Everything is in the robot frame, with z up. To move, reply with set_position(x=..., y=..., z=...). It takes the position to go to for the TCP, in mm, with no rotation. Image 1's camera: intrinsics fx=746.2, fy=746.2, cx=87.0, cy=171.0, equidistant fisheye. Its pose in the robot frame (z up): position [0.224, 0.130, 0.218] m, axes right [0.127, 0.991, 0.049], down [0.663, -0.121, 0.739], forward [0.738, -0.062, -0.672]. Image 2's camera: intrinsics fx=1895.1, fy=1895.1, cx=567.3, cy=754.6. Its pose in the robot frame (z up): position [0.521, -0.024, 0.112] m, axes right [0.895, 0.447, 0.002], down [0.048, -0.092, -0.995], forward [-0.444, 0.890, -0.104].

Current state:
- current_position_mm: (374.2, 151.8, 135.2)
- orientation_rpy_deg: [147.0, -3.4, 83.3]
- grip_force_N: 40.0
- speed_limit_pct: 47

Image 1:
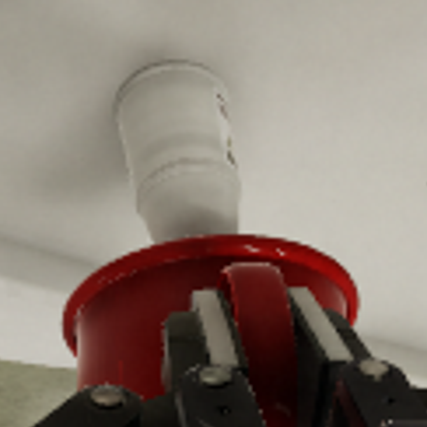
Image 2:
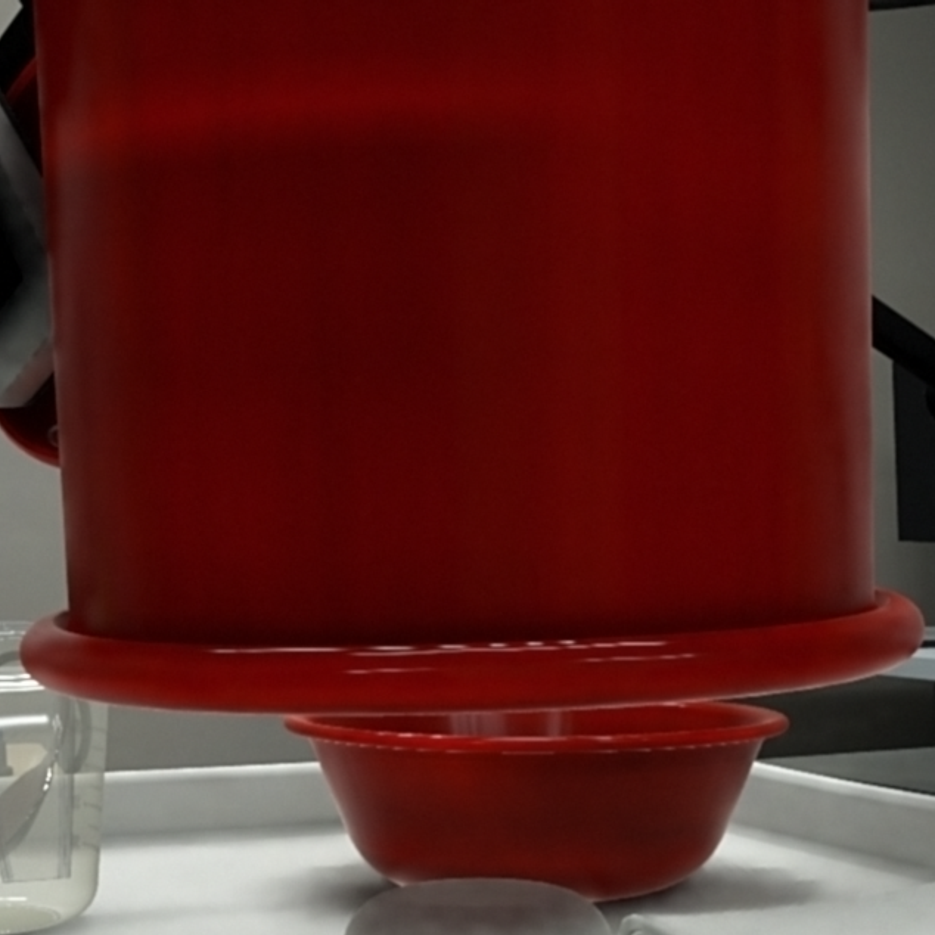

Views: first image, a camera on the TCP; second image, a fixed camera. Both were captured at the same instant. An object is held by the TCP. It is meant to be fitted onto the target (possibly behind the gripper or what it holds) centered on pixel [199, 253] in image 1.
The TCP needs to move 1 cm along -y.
set_position(x=374.2, y=141.8, z=135.2)
